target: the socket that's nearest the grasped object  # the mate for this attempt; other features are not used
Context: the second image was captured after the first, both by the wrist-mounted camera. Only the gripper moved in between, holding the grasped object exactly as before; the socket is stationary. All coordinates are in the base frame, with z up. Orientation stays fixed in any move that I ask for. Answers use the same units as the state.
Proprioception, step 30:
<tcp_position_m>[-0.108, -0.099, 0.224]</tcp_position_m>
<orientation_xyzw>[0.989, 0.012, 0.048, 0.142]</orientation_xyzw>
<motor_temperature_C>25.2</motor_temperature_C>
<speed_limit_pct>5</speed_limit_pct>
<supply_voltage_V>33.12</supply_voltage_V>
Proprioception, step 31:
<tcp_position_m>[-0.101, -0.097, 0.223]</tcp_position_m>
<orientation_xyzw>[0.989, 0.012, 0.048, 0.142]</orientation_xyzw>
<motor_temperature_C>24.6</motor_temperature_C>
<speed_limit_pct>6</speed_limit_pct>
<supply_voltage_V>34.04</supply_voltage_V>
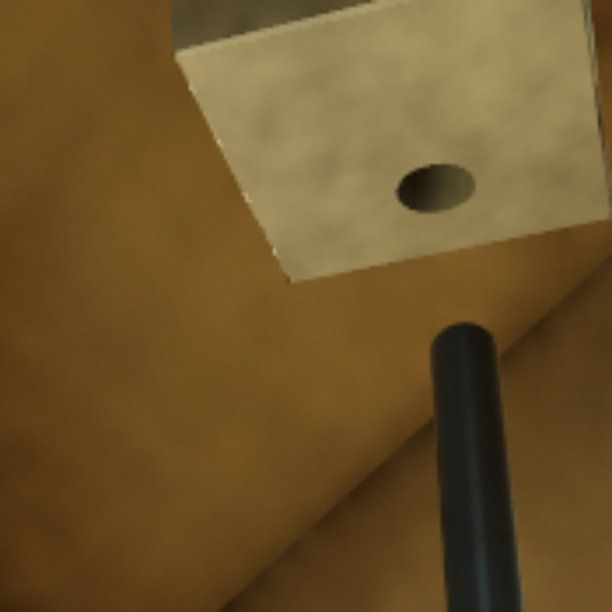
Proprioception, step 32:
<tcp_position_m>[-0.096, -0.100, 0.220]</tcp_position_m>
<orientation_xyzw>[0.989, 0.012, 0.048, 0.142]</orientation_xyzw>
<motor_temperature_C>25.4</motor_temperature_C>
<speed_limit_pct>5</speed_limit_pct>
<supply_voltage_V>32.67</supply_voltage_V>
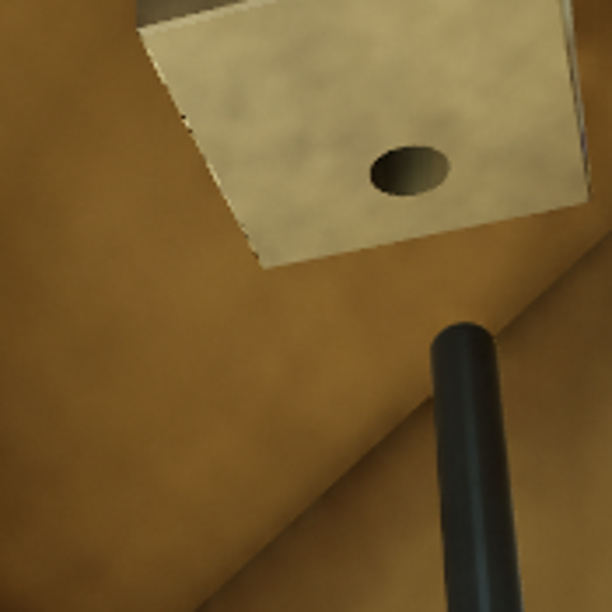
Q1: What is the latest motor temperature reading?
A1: 25.4 C
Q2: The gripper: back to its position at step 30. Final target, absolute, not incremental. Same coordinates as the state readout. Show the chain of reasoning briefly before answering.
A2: Now at [-0.096, -0.100, 0.220]
Move by [-0.012, 0.001, 0.004]
x: -0.096 - 0.012 = -0.108
y: -0.100 + 0.001 = -0.099
z: 0.220 + 0.004 = 0.224
Answer: [-0.108, -0.099, 0.224]
